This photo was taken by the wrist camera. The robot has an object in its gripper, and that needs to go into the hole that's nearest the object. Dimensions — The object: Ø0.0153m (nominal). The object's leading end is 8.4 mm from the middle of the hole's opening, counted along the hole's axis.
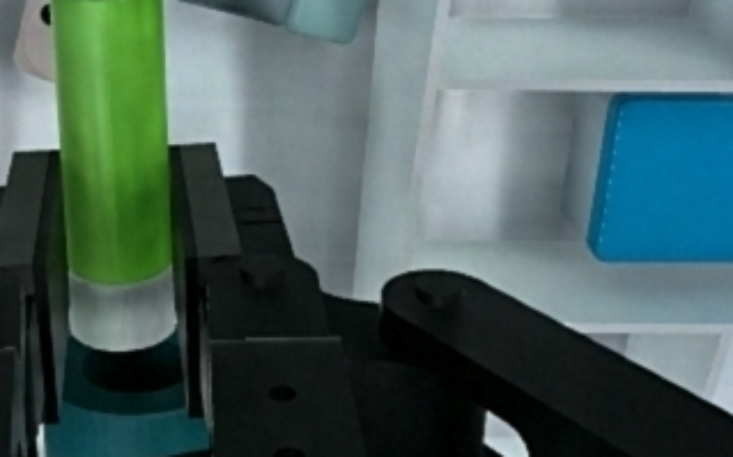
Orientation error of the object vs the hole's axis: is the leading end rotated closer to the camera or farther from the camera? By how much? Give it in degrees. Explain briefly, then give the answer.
If it were straight, the object would be seen about 63° from end-on
It's seen about 63° from end-on
Its rear end leans 63 - 63 = 0°
Answer: 0°
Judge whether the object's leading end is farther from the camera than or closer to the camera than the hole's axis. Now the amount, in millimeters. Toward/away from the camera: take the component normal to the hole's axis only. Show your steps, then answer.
Leading end at (123,327), hole at (137,364)
Gap along the axis ≈ 8.4 mm
Pushed straight in, it lands at (125,378)
Its miss has a component of 12.9 px closer to the camera
Scale that way ≈ 3.26 px/mm
Offset = 12.9 / 3.26 = 4.0 mm
Answer: 4.0 mm closer
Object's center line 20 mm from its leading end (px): (116,199)
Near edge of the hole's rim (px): (139,393)
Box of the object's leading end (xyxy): [70, 303, 176, 352]
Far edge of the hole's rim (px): (136,338)
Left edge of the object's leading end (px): (70,329)
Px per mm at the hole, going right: 6.7
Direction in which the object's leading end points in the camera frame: [0.04, 0.91, 0.41]
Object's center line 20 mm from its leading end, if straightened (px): (117,198)
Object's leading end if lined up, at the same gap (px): (135,314)
